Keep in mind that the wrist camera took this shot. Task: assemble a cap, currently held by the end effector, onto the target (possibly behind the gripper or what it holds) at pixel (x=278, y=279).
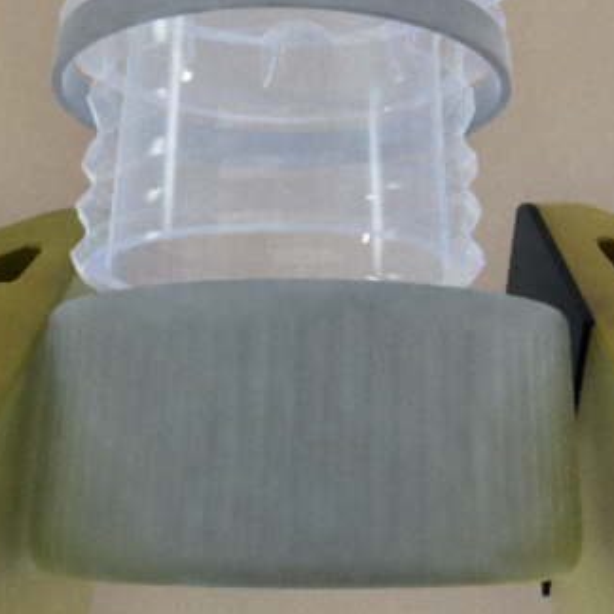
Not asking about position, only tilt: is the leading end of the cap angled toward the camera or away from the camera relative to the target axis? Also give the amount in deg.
2.1° toward
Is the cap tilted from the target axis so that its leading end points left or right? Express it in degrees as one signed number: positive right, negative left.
+0.5
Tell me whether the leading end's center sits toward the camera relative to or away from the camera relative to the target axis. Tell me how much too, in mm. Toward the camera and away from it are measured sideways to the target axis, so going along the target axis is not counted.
0 mm
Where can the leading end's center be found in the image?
(310, 323)
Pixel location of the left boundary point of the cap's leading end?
(54, 320)
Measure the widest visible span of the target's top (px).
416
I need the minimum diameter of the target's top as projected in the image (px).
91
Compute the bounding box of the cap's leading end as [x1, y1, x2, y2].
[52, 278, 568, 353]
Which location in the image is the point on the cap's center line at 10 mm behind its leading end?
(307, 488)
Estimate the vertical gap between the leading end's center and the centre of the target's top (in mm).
3
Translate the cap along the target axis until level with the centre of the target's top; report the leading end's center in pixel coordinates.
(310, 279)
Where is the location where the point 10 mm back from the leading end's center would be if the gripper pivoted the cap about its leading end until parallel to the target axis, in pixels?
(308, 487)
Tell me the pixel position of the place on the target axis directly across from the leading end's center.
(277, 323)
